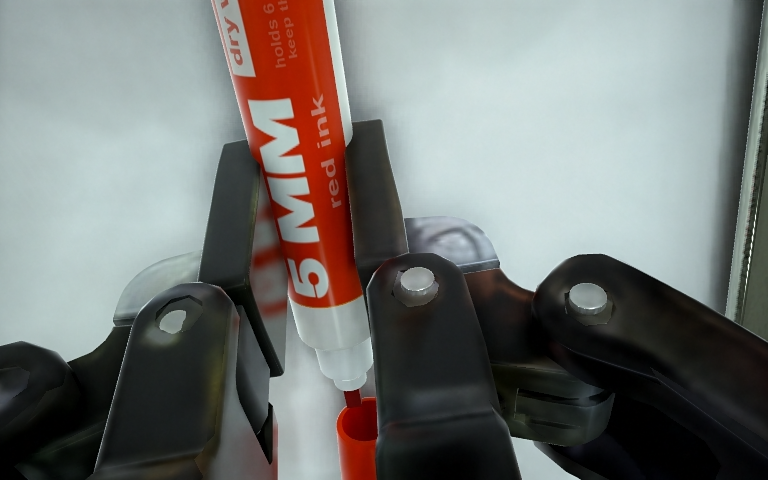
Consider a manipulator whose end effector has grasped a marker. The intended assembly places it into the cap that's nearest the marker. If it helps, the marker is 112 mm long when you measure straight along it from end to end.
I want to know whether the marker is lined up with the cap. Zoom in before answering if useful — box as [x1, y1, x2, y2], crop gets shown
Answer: [210, 200, 490, 480]
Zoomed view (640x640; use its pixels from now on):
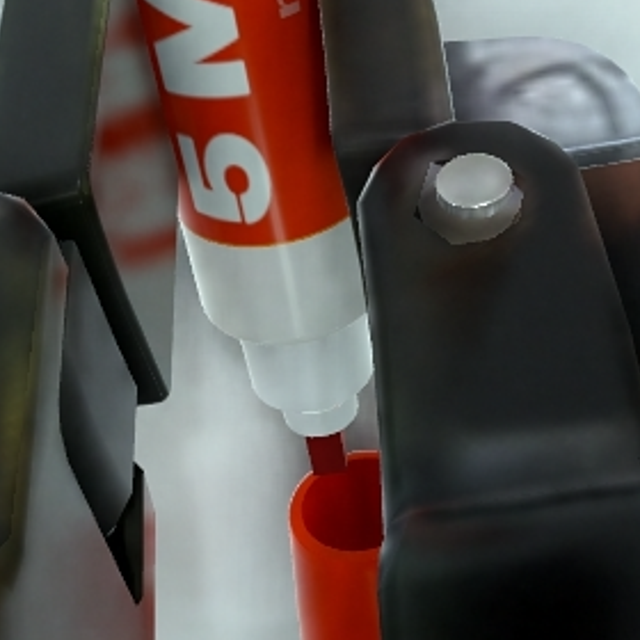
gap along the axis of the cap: 10 mm
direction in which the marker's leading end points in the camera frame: [0.12, 0.86, 0.50]
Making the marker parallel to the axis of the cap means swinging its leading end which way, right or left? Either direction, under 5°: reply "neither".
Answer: neither
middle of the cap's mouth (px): (361,503)
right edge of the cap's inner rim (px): (420,490)
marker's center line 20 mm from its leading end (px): (296,294)
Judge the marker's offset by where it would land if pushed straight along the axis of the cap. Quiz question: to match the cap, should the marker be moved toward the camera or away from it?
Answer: Away from it
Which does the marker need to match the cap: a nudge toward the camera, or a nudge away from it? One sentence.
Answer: It needs a nudge away from the camera.
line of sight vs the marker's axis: 46°
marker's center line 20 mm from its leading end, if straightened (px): (297,295)
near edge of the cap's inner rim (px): (370,549)
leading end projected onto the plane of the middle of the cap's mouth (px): (344,535)
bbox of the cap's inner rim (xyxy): [301, 458, 421, 551]
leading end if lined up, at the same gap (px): (348,430)
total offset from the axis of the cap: 4 mm
